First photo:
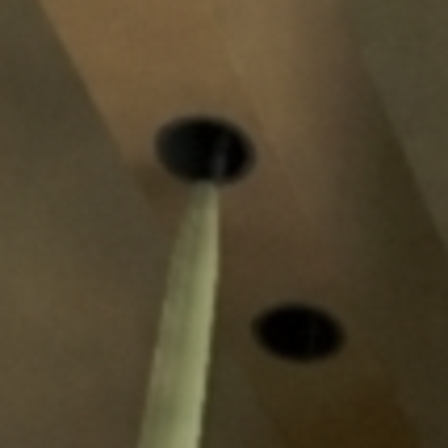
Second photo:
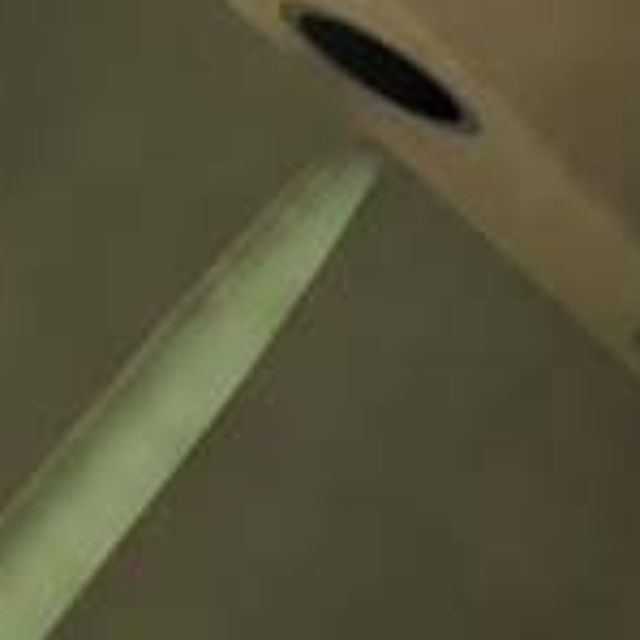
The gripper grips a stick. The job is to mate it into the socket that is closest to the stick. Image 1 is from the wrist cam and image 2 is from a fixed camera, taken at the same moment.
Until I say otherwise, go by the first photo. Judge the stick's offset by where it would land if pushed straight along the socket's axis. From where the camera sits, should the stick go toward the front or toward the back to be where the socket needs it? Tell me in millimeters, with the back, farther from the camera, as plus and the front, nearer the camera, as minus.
-2 mm
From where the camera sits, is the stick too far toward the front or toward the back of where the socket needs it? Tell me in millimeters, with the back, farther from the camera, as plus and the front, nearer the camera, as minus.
+2 mm
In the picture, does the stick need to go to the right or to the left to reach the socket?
It needs to go to the left.
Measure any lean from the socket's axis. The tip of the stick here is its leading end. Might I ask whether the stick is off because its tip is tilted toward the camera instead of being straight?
No
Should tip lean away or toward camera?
toward
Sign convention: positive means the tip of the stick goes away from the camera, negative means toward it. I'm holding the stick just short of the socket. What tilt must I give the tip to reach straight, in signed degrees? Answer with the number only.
-18
